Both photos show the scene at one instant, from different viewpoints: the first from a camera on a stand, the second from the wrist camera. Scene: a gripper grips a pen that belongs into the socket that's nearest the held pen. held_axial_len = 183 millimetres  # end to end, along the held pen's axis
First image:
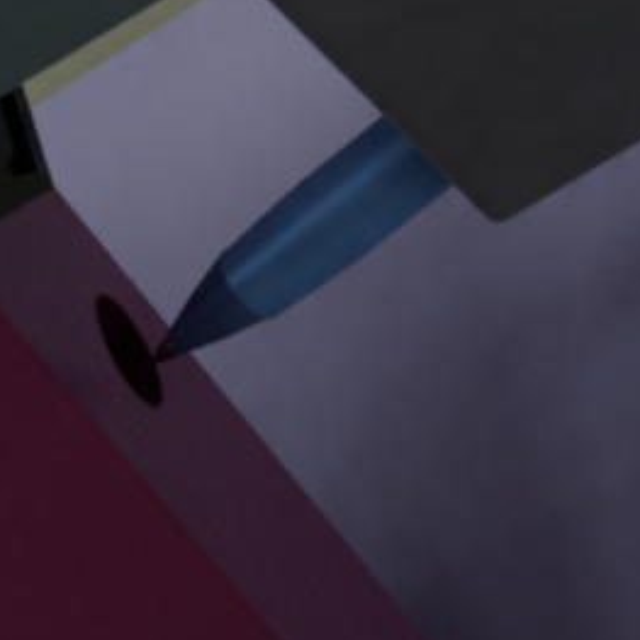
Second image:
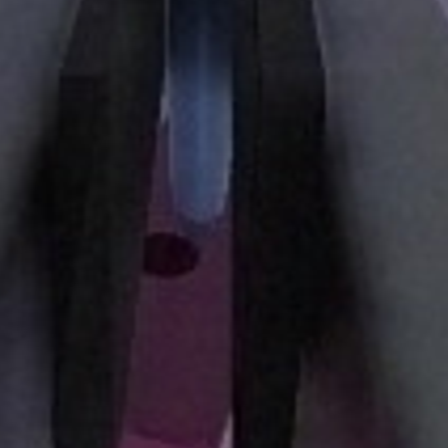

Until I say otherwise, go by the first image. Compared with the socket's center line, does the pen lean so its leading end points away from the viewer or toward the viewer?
Away
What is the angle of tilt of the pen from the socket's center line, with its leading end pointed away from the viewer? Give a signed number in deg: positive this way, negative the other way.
7
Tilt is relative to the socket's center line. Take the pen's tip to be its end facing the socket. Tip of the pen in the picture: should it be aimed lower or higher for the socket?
higher
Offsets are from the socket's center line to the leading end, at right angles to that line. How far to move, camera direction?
4.6 mm away from the camera.
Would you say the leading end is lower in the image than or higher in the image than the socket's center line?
Lower
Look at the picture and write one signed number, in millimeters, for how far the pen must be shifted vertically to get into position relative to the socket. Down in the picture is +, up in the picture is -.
-1.5 mm
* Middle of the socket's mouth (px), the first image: (129, 350)
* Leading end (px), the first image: (154, 361)
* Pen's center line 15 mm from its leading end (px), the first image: (312, 232)
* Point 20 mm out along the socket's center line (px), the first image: (374, 219)
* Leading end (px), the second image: (197, 253)
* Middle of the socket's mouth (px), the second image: (164, 254)
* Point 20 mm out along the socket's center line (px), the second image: (173, 116)
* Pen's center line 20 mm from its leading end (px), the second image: (197, 133)
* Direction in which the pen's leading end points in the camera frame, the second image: [0.00, 0.79, 0.61]
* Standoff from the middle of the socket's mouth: 2.6 mm
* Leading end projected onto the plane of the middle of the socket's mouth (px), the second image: (196, 270)
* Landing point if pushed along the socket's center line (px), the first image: (122, 378)
